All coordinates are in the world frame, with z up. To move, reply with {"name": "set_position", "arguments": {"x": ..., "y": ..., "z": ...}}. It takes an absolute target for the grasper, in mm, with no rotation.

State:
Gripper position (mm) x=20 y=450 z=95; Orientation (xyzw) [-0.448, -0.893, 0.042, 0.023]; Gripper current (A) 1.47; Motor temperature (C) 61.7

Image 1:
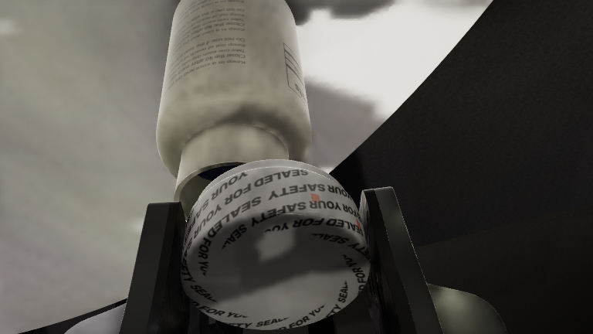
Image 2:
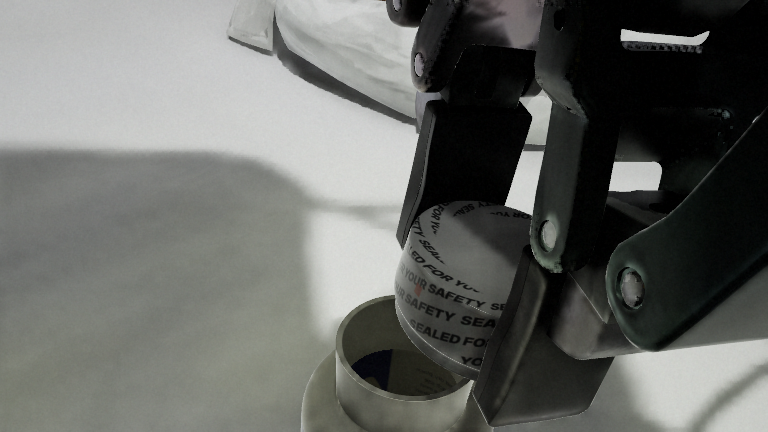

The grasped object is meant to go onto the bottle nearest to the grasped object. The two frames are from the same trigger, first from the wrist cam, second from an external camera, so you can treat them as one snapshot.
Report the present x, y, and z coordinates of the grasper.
x=20 y=450 z=95

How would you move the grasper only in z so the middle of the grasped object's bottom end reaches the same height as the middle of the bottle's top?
{"name": "set_position", "arguments": {"x": 20, "y": 450, "z": 81}}
